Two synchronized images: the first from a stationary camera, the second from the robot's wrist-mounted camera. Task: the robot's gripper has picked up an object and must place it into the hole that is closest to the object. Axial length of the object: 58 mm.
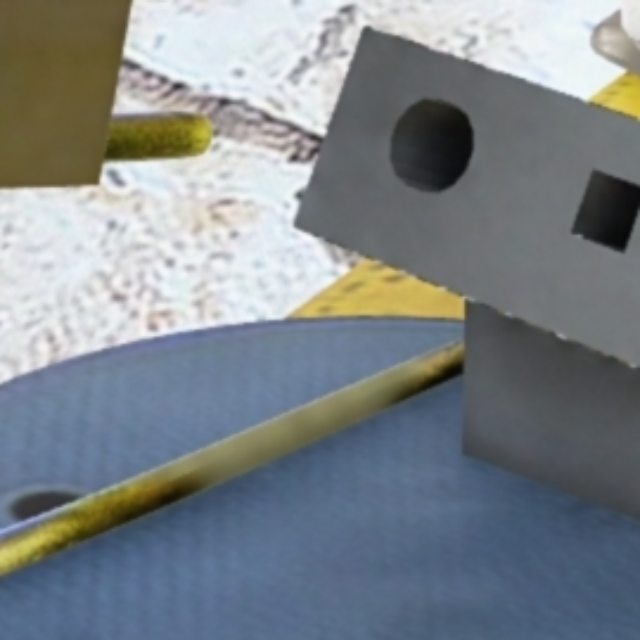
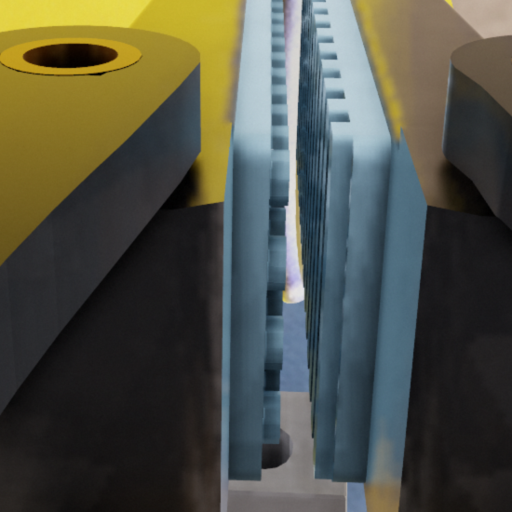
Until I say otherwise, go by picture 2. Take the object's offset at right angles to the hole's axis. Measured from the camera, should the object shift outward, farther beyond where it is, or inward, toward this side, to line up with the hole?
Inward
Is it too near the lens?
No
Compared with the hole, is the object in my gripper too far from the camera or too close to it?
It's too far from the camera.
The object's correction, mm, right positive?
-4.5 mm
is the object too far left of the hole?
no
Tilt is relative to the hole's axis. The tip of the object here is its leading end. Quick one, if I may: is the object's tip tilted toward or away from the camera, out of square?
Toward
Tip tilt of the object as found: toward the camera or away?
As found, the tip is tilted 12° toward the camera.
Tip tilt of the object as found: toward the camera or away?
As found, the tip is tilted 12° toward the camera.
